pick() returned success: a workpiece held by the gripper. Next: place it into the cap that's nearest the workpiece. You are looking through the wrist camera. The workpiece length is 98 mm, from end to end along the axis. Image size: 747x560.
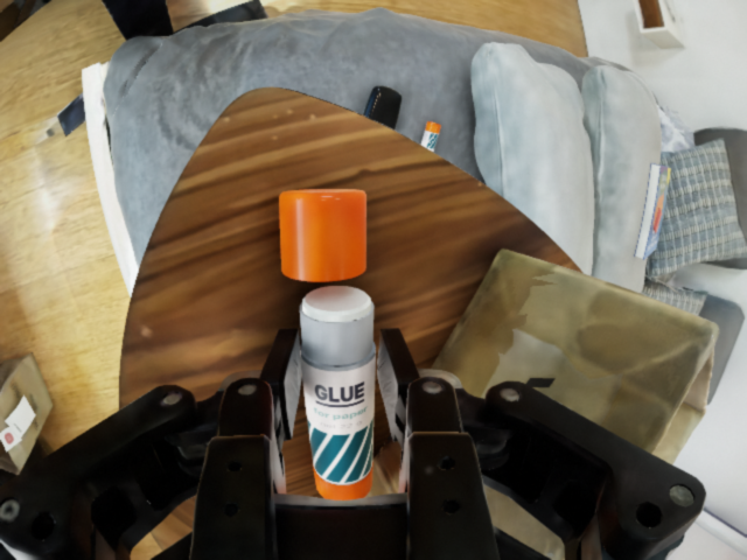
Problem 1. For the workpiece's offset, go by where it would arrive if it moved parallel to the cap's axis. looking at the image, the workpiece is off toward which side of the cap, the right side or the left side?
the right side

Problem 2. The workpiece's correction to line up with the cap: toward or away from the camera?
Away

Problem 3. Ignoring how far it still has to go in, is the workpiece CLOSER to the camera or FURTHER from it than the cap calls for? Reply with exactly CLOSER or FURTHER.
CLOSER

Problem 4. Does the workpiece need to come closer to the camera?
No.

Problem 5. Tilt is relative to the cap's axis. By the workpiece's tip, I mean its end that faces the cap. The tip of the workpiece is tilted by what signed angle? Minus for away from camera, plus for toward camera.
+3°

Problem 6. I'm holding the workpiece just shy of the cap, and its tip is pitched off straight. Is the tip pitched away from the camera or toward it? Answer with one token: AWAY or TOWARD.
TOWARD

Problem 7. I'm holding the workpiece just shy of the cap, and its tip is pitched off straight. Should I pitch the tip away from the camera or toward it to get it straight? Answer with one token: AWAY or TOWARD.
AWAY
